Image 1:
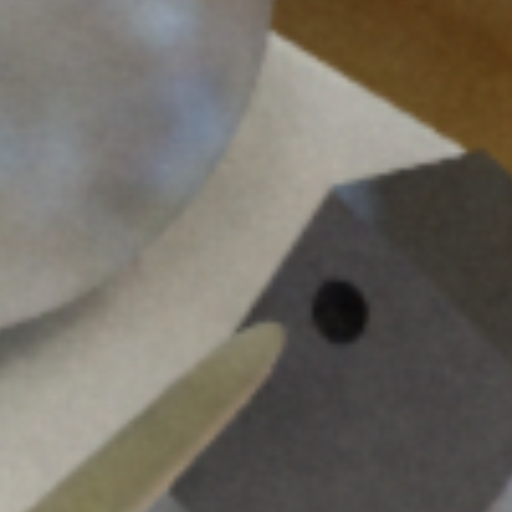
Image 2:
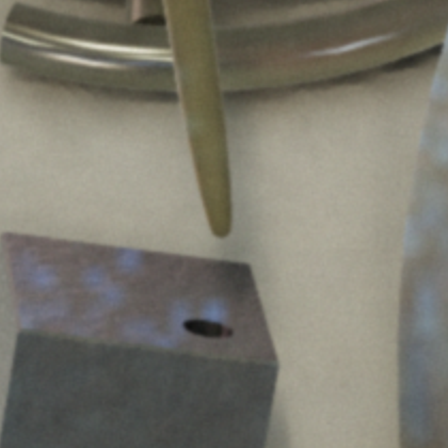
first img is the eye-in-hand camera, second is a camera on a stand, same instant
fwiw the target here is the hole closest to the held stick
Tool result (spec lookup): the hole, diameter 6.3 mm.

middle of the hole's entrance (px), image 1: [339, 312]
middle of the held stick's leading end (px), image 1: [271, 334]
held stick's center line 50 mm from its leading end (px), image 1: [163, 439]
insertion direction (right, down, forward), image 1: [0.49, -0.05, 0.87]
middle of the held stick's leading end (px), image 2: [222, 234]
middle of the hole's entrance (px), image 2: [208, 328]
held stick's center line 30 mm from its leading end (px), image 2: [190, 30]
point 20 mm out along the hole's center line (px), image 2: [235, 175]
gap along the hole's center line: 12.4 mm
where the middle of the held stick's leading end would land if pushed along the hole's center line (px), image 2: [205, 329]
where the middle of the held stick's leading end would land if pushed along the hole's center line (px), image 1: [343, 312]

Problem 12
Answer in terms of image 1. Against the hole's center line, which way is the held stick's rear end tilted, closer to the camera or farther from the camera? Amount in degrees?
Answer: closer, 23°

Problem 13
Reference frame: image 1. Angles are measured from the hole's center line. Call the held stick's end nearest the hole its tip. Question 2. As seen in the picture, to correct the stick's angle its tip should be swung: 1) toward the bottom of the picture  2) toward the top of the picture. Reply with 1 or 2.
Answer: 1

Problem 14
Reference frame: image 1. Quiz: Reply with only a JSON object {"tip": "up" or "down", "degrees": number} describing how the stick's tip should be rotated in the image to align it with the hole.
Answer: {"tip": "down", "degrees": 6}

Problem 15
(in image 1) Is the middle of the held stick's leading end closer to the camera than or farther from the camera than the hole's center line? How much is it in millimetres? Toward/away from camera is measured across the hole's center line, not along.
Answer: closer, 0.4 mm

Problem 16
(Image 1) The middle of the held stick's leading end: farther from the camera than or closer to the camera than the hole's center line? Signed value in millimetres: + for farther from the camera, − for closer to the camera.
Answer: -0.4
